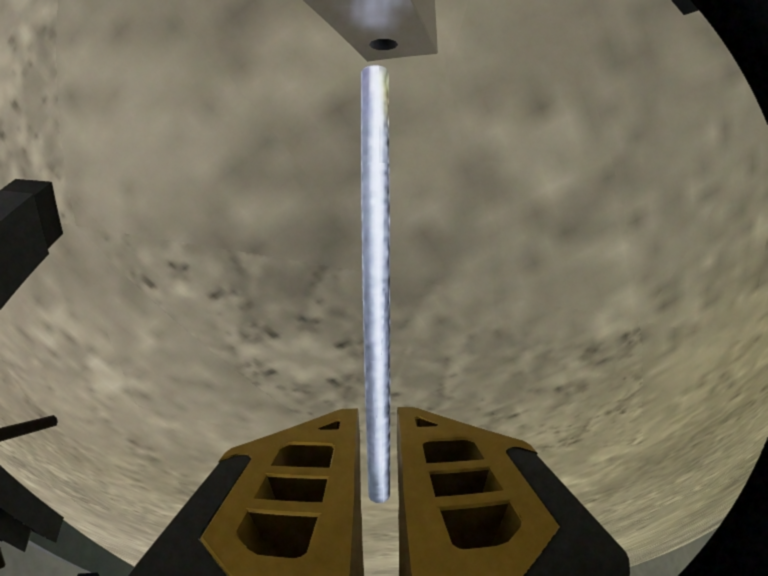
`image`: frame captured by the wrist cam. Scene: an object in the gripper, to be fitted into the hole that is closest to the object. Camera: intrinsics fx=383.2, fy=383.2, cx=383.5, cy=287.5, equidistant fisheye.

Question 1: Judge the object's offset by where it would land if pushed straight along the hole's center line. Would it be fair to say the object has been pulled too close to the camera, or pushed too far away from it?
pulled
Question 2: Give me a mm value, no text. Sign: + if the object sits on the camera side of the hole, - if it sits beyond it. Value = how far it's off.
4.0
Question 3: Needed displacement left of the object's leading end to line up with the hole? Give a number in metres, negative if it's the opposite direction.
-0.0021
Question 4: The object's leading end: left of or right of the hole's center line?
left
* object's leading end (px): (374, 69)
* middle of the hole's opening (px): (383, 44)
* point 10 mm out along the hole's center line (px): (384, 81)
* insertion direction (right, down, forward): [-0.01, -0.98, -0.19]
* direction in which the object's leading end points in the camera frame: [-0.01, -0.98, -0.20]
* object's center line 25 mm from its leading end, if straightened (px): (375, 175)
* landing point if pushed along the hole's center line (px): (374, 37)
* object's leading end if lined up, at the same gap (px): (383, 75)
